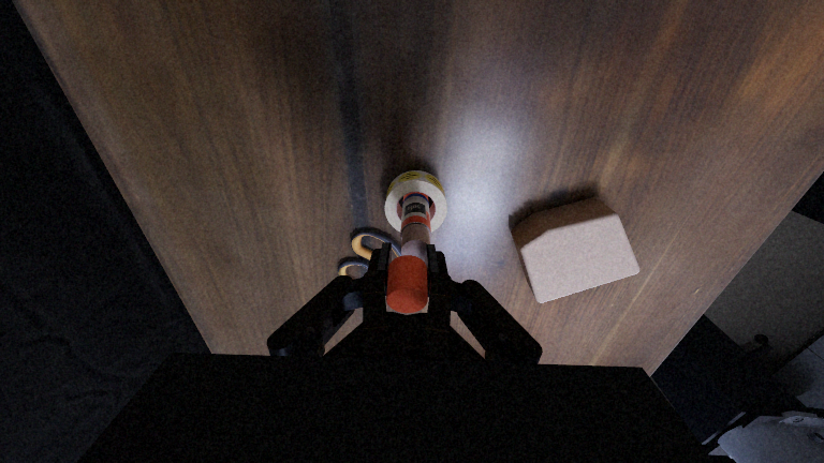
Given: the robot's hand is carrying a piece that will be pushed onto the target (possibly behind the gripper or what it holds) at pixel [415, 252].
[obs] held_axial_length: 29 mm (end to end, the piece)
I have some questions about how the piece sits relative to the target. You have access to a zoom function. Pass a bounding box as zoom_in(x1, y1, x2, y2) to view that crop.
zoom_in(350, 210, 460, 320)
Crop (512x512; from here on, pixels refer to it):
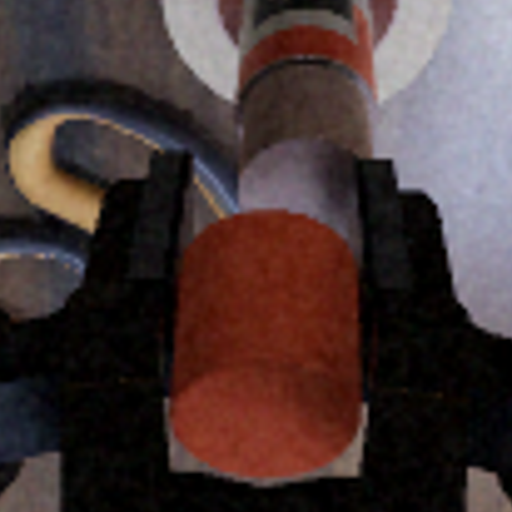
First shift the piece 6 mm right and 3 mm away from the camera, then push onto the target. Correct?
Not yet. Tilt the piece's rear end 7 degrees toward the camera, pivoting on its leading end. Then make that move, and push it straight on.
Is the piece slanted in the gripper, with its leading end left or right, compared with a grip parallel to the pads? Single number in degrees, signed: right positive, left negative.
0
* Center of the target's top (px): [306, 195]
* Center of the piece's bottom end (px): [269, 272]
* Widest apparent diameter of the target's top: 140 px
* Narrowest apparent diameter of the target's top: 112 px
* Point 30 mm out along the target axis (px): [306, 312]
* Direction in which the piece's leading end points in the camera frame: [0.01, -0.63, 0.78]
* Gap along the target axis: 25 mm
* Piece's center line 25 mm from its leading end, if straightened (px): [265, 388]
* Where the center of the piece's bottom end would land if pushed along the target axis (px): [272, 179]
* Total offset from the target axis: 7 mm
